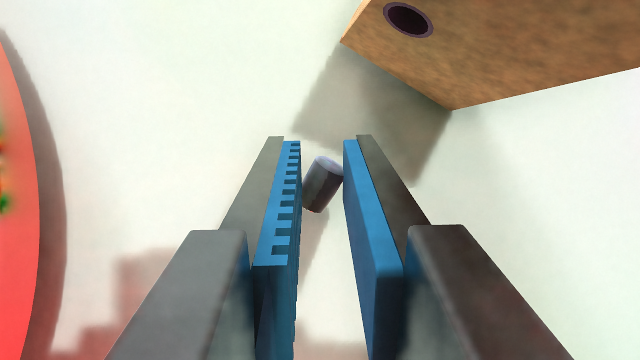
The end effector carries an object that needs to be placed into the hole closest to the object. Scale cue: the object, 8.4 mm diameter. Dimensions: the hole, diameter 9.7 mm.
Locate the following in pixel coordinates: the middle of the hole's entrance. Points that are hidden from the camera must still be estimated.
(407, 20)
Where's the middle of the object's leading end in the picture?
(332, 163)
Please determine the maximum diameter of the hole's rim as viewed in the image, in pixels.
44
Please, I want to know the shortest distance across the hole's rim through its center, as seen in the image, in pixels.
23
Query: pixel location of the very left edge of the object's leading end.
(316, 154)
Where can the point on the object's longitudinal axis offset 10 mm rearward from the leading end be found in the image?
(313, 197)
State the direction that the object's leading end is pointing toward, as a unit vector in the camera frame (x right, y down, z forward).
[0.46, -0.82, -0.35]
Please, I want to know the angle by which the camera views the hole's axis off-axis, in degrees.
62
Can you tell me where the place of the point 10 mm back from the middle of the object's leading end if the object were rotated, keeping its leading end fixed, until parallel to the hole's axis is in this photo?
(312, 201)
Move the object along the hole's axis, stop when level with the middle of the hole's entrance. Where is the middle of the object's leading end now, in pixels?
(401, 32)
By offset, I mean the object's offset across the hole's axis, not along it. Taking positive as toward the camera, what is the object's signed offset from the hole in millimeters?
-6.2 mm
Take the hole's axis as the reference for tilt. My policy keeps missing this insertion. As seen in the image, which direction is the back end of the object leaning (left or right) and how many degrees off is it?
Left, 2 degrees
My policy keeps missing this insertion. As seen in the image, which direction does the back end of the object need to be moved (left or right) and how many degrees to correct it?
Right, 2 degrees
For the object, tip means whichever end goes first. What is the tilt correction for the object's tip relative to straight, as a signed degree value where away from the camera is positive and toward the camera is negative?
+22°
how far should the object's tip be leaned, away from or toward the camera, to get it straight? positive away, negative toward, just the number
+22°
